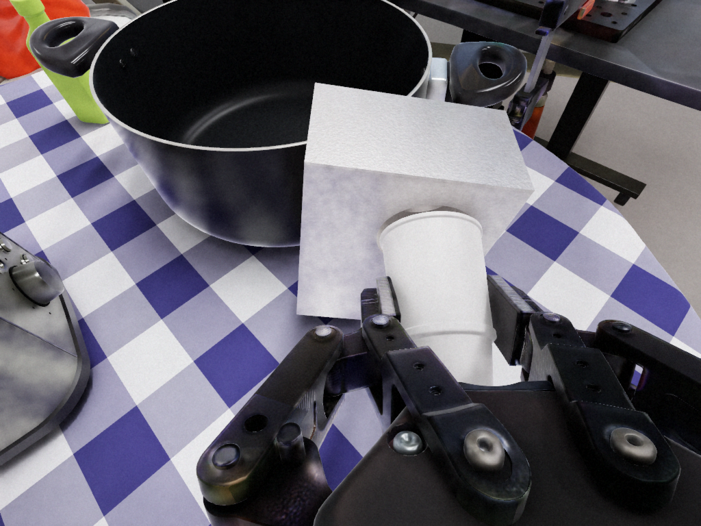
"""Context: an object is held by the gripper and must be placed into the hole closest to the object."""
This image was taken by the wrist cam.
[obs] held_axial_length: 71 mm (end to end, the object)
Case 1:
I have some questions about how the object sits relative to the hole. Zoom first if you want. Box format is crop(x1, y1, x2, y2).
crop(290, 140, 570, 420)
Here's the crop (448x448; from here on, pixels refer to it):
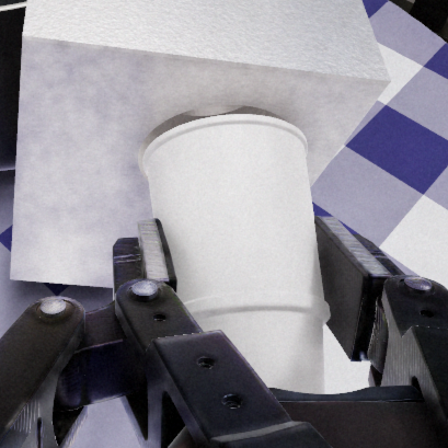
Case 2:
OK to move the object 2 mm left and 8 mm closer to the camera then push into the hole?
No. That move goes the wrong way. Tilt the object's tail end 10° closer to the camera, pivoting on its leading end. Shift the object 2 mm left and 8 mm farther from the camera. Then push it straight in.
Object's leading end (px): (223, 155)
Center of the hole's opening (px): (218, 157)
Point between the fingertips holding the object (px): (230, 245)
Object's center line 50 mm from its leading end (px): (245, 329)
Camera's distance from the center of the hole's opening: 18.5 cm
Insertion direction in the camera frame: [0.02, -0.82, 0.57]
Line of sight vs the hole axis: 52°
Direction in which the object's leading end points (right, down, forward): [-0.02, -0.91, 0.42]
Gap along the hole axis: 5 mm
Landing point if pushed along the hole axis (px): (221, 141)
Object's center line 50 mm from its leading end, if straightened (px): (243, 319)
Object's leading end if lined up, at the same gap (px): (219, 171)
